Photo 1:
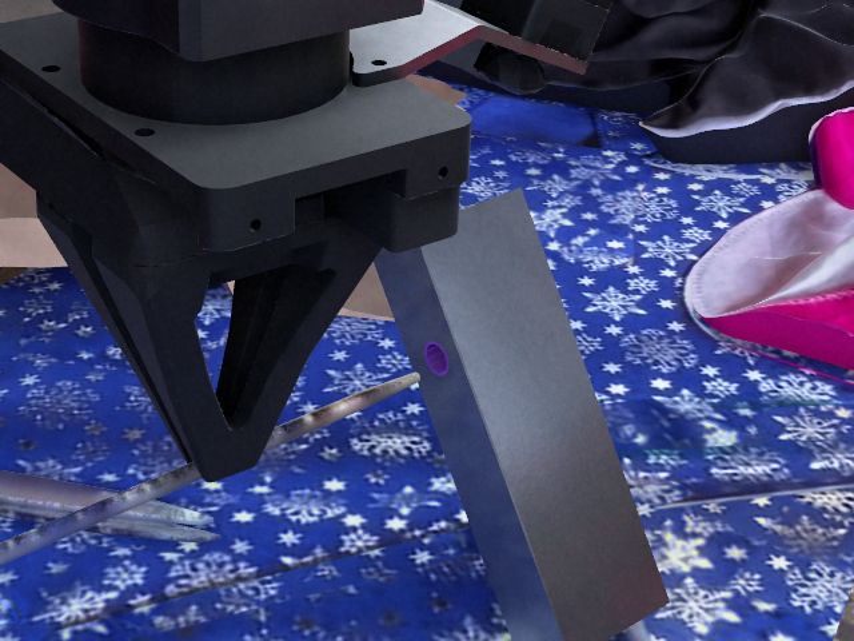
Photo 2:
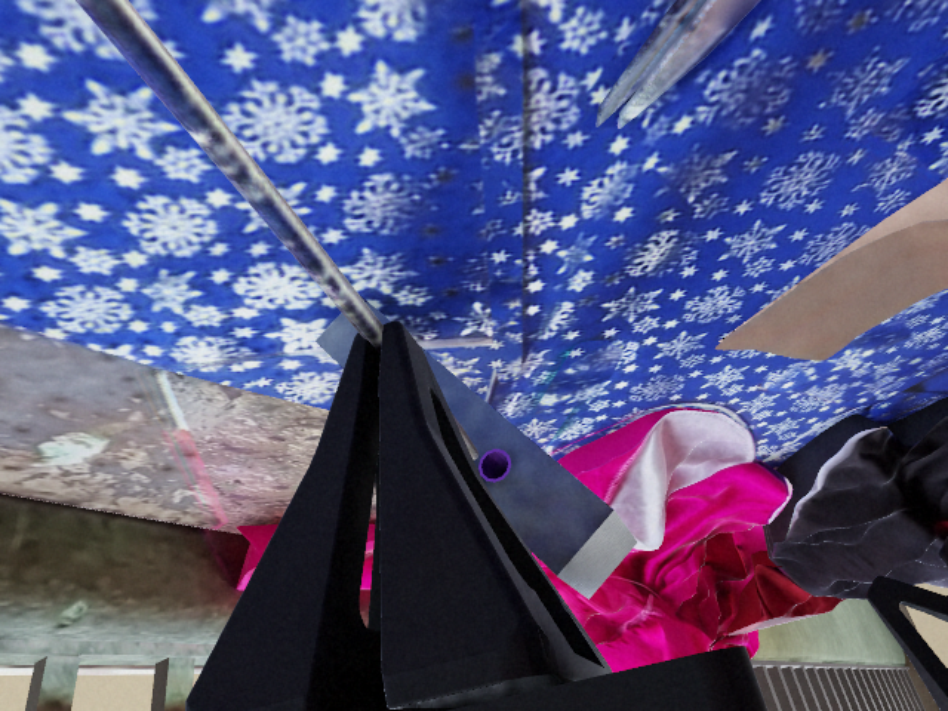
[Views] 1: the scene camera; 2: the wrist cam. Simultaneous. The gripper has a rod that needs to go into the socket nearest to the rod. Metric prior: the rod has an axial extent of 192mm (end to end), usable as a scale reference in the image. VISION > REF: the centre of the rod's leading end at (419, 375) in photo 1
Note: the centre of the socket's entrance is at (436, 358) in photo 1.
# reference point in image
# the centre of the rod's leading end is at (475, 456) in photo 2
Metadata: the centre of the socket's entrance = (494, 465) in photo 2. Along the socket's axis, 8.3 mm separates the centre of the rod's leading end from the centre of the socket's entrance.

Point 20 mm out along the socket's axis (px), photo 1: (377, 384)
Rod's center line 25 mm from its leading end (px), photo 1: (340, 409)
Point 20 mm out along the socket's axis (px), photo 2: (469, 441)
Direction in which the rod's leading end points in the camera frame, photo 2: [0.31, 0.49, 0.81]
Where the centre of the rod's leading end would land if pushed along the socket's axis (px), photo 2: (485, 465)
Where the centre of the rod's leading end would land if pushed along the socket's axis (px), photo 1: (443, 365)
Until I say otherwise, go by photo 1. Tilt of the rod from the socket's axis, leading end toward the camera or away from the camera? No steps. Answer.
Toward
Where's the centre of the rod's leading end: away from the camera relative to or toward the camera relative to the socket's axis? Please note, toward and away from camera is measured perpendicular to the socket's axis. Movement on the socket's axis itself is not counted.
Toward
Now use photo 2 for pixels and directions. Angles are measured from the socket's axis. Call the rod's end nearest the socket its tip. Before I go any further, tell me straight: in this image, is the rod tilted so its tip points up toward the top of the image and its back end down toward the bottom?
No
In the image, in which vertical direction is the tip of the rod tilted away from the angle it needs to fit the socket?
Down
